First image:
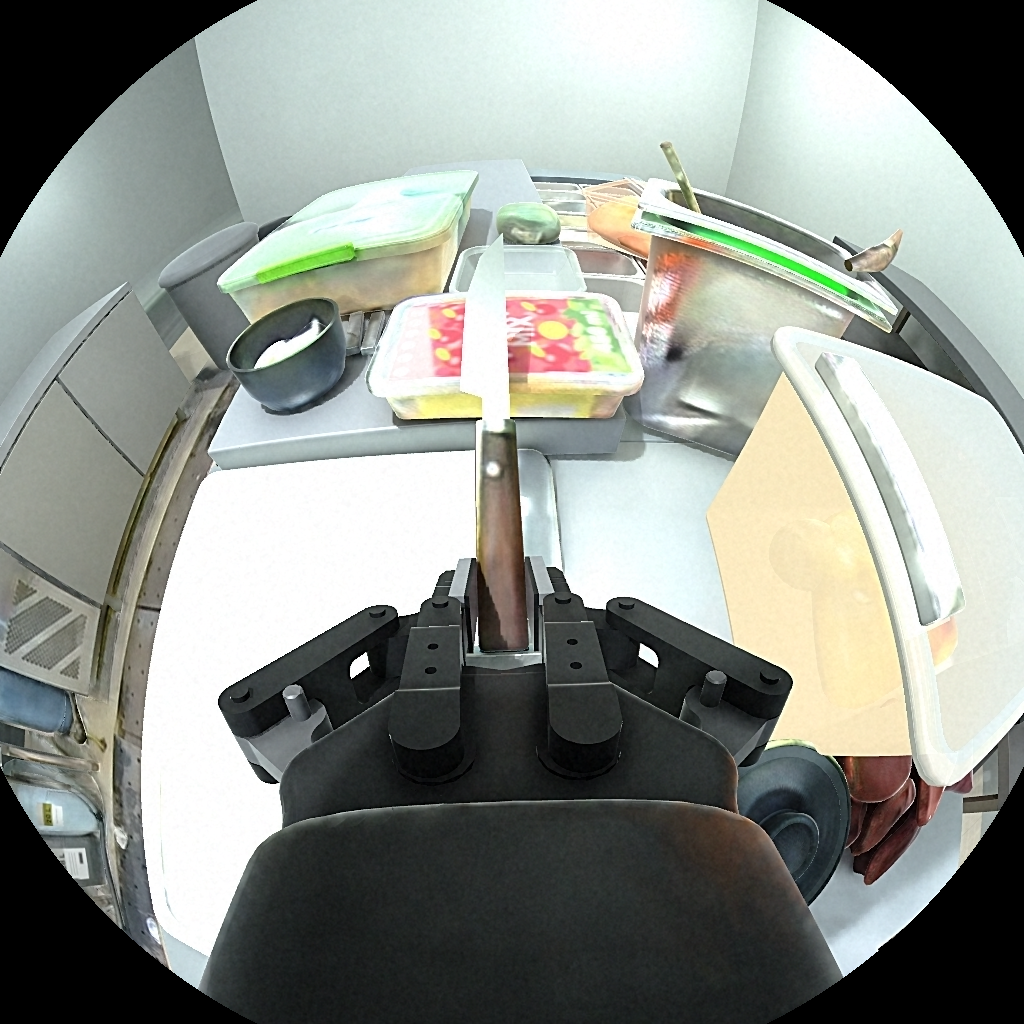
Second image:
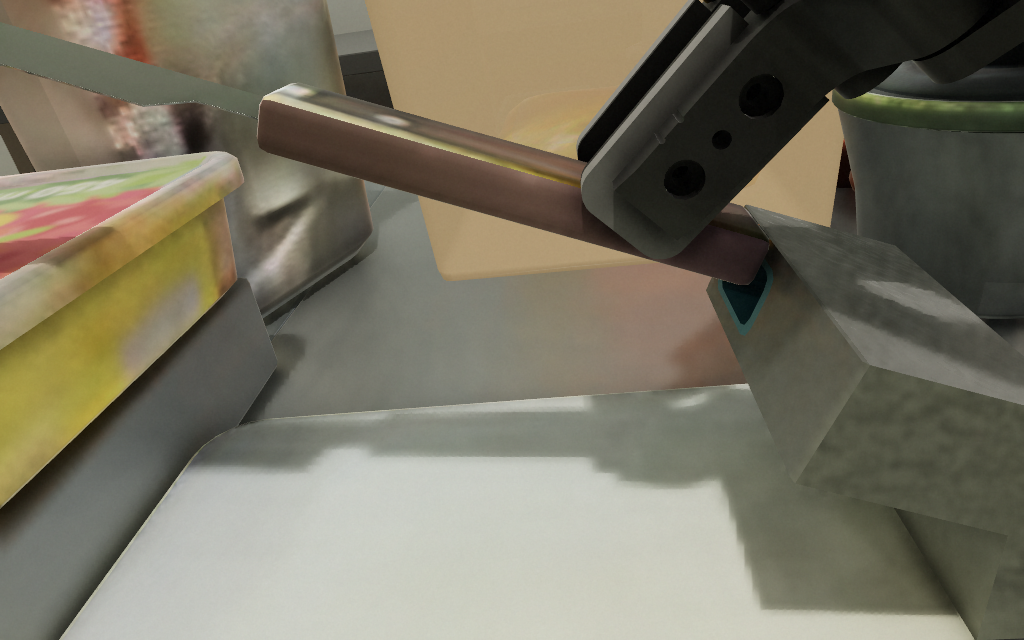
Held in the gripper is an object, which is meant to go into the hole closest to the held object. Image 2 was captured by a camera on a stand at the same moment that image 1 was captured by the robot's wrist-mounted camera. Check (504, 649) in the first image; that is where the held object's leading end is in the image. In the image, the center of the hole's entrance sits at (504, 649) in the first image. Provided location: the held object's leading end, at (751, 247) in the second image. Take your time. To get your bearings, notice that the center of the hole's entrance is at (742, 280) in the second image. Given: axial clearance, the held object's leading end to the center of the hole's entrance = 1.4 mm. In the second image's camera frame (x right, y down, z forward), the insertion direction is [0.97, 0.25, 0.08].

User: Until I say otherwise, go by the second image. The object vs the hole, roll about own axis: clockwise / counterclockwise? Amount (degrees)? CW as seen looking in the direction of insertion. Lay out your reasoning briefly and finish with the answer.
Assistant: Across its leading end, its midline runs from (740, 269) to (762, 223)
Matched to the hole, that would run from (740, 269) to (762, 223)
So it's rolled about 0°
Answer: 0°
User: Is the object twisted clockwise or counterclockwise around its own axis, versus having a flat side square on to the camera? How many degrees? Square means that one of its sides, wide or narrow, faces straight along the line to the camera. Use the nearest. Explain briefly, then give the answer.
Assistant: Across its leading end, its midline runs from (740, 269) to (762, 223)
Square to the camera, that would run from (743, 271) to (760, 222)
So it's rolled about 17° clockwise
Answer: clockwise, 17°
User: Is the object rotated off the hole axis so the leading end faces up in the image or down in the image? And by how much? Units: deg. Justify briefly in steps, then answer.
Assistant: Leading end at (751, 247)
50 mm back along its center line: (513, 180)
If it were straight, that would be at (512, 182)
The difference has a component of 1.8 px up in the image
At about 5.19 px/mm, that's 1.8 / 5.19 = 0.3 mm
Its rear end leans asin(0.3 / 50) = 0° that way
Answer: 0°
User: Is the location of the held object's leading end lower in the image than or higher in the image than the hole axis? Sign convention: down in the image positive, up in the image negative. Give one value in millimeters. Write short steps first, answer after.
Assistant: Leading end at (751, 247), hole at (742, 280)
Gap along the axis ≈ 1.4 mm
Pushed straight in, it lands at (758, 248)
Its miss has a component of 34.5 px up in the image
Scale that way ≈ 4.96 px/mm
Offset = 34.5 / 4.96 = 7.0 mm
Answer: -7.0
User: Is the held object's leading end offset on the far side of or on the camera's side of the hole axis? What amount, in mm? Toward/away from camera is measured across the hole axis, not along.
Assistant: camera's side, 2.3 mm
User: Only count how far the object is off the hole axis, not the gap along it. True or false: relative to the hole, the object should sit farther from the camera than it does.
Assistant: True
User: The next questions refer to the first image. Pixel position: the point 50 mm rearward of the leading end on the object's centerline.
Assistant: (499, 530)
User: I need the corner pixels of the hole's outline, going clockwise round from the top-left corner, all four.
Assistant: (480, 647), (528, 645), (529, 651), (478, 652)
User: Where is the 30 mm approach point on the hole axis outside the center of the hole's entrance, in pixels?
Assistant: (501, 581)
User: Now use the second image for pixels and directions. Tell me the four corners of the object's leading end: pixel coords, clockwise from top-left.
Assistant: (749, 207), (777, 242), (753, 290), (729, 250)
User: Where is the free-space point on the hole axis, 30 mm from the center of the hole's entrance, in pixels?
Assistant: (604, 243)
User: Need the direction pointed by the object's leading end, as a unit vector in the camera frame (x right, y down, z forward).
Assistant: [0.96, 0.25, 0.08]
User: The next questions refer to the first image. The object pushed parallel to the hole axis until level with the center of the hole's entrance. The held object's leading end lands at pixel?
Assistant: (504, 652)
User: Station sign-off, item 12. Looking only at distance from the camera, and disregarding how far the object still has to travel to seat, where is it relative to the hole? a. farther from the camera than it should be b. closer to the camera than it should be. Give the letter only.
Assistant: b
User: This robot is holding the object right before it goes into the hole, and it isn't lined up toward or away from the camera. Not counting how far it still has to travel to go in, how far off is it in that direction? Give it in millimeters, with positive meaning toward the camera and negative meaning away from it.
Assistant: +7.3 mm
